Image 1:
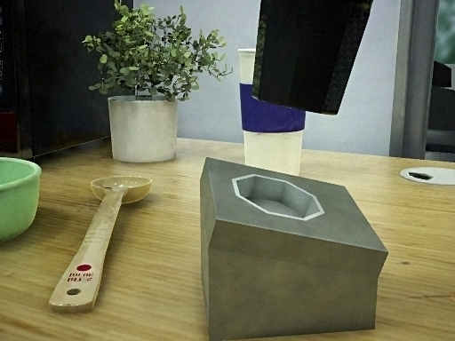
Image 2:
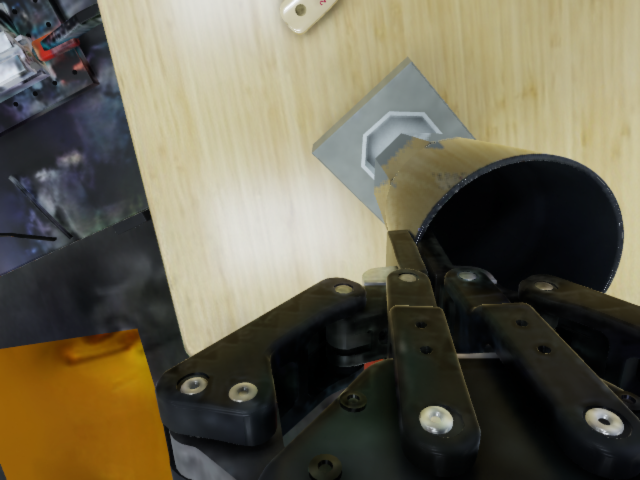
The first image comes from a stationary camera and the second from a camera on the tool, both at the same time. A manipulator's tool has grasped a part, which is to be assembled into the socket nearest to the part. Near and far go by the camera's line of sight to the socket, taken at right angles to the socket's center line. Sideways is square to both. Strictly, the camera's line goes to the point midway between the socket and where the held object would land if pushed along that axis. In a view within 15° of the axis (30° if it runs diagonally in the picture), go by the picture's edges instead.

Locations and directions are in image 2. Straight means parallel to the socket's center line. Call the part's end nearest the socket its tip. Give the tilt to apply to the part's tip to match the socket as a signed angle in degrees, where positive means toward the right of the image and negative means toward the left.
+10°
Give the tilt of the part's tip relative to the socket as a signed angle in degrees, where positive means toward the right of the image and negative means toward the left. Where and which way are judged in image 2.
-10°
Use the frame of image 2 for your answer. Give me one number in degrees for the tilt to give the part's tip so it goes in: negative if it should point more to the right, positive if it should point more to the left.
-10°
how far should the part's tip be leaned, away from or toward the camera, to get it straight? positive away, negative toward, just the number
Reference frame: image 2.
-6°
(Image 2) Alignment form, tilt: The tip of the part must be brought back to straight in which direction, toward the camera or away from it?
The tip must be brought back 6° toward the camera.
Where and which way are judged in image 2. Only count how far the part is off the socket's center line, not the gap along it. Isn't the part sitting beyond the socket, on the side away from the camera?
No
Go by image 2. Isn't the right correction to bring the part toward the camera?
No
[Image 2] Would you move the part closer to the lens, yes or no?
No
